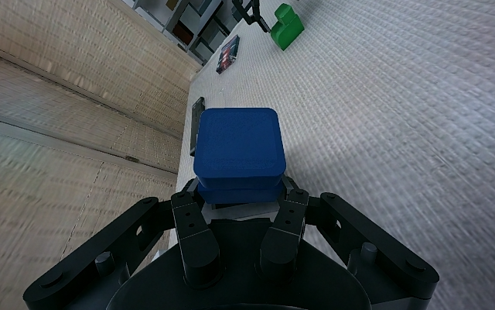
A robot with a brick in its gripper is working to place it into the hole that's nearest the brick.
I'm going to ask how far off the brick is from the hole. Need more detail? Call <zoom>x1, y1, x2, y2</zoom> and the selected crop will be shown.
<zoom>160, 90, 300, 230</zoom>
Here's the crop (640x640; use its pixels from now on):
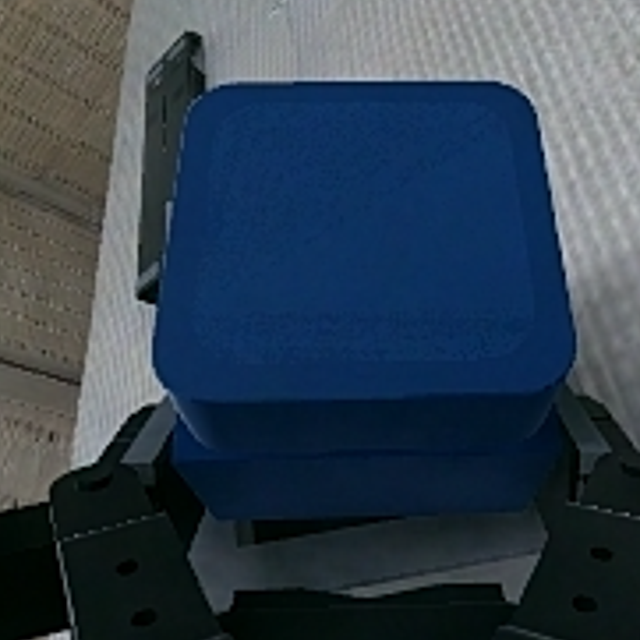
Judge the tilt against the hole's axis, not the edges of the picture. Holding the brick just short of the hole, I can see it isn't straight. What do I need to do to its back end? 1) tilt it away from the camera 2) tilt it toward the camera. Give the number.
1
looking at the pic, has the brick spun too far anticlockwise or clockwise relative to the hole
clockwise
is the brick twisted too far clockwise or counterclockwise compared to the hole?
clockwise
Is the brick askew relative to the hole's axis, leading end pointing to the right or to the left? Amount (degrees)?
0°
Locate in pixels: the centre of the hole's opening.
[367, 390]
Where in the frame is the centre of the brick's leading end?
[369, 374]
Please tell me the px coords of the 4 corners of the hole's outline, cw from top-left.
[222, 305], [466, 272], [542, 493], [236, 548]
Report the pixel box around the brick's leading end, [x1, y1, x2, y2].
[215, 254, 526, 521]
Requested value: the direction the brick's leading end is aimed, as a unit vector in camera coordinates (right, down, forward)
[-0.02, 0.51, 0.86]
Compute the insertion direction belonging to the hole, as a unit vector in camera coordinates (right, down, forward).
[-0.02, 0.65, 0.76]
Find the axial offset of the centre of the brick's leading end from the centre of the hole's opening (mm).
8
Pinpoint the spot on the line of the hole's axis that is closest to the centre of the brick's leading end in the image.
[367, 371]
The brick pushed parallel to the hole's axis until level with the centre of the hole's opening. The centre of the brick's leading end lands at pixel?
[369, 393]
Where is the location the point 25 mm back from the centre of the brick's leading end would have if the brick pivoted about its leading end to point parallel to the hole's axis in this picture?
[368, 303]
